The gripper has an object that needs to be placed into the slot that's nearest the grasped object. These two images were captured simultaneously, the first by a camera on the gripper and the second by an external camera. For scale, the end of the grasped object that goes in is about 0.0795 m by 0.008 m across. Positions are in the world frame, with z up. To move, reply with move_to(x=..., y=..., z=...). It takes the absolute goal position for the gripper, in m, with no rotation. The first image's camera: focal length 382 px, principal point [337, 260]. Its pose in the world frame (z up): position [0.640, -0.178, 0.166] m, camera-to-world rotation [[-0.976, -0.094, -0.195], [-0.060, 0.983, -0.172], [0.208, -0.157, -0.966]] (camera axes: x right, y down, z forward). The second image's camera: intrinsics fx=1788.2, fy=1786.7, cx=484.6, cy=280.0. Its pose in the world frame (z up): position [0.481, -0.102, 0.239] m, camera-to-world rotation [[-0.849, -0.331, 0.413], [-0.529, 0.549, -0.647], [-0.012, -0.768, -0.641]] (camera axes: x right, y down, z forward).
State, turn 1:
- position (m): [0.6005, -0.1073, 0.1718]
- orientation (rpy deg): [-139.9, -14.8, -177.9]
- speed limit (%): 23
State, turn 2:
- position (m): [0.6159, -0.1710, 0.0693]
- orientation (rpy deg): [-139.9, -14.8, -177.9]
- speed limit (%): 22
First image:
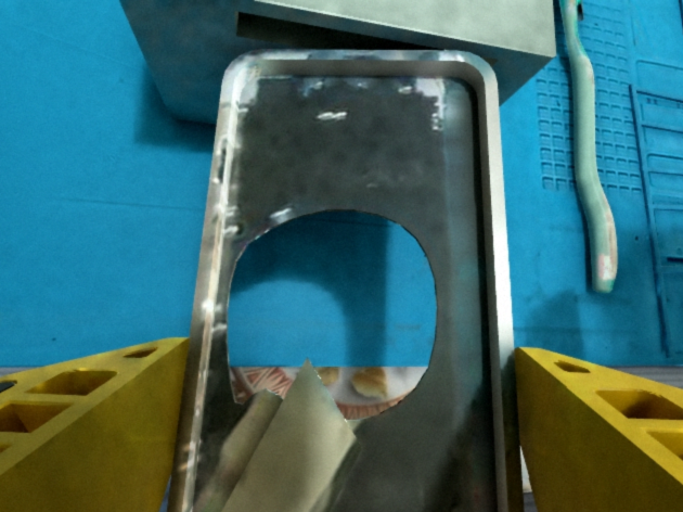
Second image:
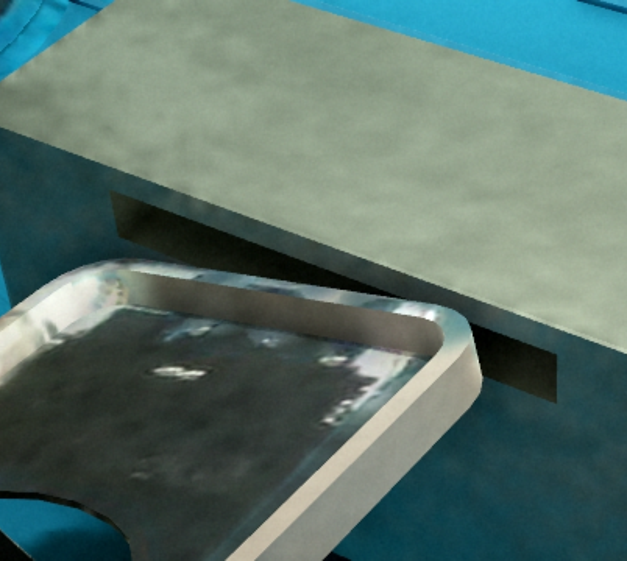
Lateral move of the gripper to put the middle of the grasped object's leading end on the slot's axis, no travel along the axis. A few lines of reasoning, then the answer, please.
Now at [0.6159, -0.1710, 0.0693]
Move by [-0.0037, -0.0001, 0.0008]
x: 0.6159 - 0.0037 = 0.6122
y: -0.1710 - 0.0001 = -0.1711
z: 0.0693 + 0.0008 = 0.0701
Answer: move_to(x=0.6122, y=-0.1711, z=0.0701)
